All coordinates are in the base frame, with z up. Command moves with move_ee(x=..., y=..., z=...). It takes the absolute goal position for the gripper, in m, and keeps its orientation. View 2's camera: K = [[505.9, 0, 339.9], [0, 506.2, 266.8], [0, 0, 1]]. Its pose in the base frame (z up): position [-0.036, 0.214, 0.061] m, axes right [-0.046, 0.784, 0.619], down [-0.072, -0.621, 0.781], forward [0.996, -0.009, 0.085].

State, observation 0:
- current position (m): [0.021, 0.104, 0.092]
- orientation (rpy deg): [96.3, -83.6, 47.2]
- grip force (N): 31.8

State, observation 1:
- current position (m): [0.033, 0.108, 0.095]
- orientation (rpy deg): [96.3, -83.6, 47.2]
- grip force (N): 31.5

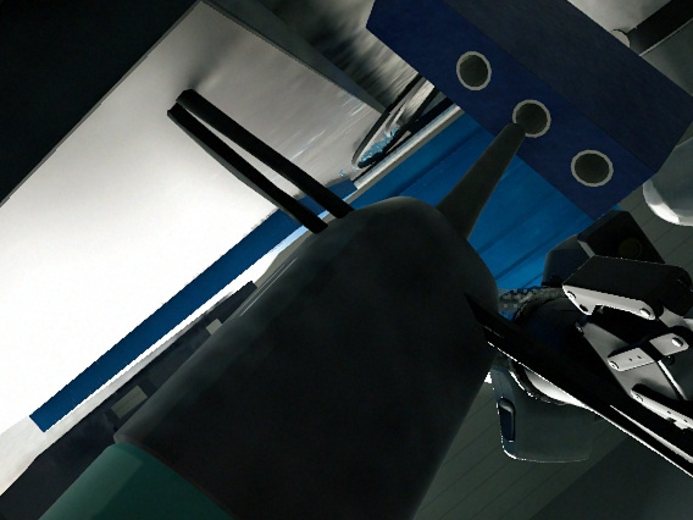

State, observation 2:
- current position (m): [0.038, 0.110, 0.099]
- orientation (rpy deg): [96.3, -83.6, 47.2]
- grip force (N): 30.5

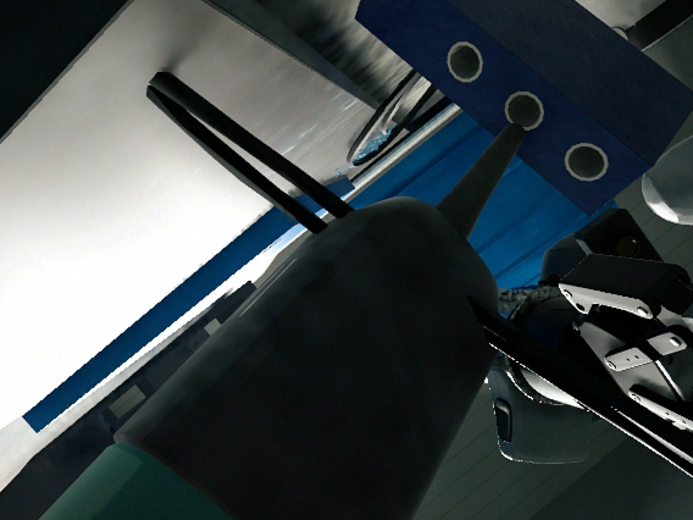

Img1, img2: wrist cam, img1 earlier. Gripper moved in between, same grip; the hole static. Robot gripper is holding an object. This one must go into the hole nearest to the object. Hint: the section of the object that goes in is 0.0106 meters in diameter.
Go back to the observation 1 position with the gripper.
move_ee(x=0.033, y=0.108, z=0.095)
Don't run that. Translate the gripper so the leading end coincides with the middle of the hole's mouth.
move_ee(x=0.035, y=0.116, z=0.095)
